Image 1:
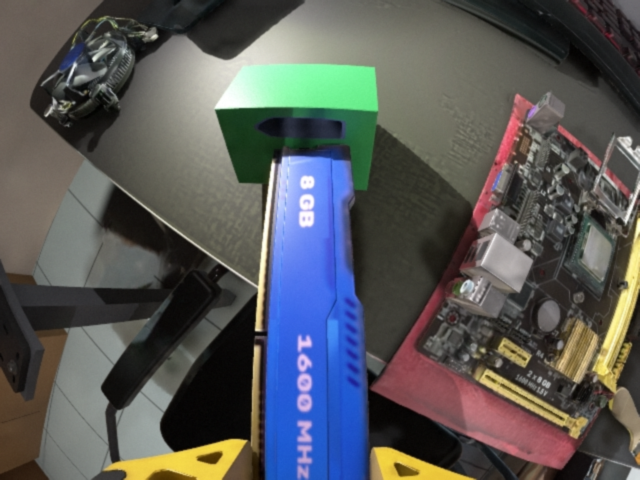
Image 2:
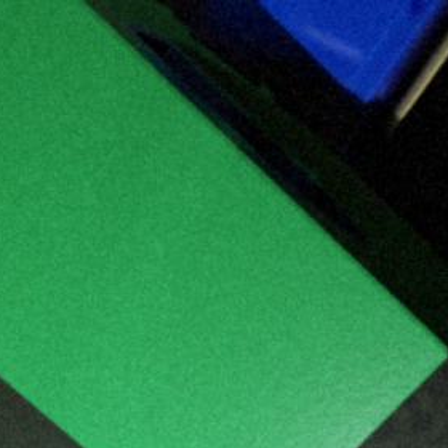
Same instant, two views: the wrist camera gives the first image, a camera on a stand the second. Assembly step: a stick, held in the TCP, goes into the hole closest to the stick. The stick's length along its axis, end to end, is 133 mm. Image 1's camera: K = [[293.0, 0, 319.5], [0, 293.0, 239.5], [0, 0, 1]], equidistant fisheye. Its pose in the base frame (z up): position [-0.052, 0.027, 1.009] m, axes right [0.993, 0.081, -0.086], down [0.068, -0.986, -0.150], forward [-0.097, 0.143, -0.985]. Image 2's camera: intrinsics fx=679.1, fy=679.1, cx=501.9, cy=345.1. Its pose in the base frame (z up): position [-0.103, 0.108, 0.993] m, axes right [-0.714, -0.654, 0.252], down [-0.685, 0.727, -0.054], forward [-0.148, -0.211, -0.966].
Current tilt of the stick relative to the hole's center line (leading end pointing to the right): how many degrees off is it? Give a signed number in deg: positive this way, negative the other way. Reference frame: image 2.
5.5
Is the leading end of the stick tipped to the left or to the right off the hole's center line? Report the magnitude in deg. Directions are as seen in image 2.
5.5° right
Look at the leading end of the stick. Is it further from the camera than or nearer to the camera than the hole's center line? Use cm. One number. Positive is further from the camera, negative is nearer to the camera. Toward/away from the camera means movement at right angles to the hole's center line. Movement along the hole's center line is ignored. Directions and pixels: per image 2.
0.98
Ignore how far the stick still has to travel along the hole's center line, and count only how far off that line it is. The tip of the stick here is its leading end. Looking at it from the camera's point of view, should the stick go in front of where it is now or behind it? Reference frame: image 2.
front
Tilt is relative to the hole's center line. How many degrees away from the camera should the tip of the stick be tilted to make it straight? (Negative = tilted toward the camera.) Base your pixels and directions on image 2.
4.0°
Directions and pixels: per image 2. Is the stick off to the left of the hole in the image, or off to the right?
It's off to the left.
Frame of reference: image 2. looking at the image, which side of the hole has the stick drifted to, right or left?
left
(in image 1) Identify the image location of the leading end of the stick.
(311, 148)
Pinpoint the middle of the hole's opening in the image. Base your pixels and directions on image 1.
(298, 127)
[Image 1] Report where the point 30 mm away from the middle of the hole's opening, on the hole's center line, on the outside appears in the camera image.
(285, 177)
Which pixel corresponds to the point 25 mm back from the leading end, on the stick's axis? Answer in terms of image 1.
(310, 192)
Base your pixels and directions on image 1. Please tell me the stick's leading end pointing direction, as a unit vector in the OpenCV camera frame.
[-0.01, -0.87, 0.49]
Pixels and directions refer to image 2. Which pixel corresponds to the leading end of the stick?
(271, 98)
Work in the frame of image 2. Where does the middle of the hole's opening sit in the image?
(260, 142)
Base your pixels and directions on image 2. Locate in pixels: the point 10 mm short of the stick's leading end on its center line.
(311, 39)
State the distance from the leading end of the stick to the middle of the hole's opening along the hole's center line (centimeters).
0.37
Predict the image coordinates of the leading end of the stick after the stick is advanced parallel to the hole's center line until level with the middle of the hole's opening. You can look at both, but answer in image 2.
(254, 118)
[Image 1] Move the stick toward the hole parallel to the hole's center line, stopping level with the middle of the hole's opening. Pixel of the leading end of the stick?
(312, 143)
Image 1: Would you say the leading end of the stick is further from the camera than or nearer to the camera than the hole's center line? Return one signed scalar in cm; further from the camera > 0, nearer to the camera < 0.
0.69
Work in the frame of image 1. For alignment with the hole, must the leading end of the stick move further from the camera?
No
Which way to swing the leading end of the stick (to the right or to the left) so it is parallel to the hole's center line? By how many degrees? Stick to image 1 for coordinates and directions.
6.8° right
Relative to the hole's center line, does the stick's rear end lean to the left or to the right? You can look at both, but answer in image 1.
Right
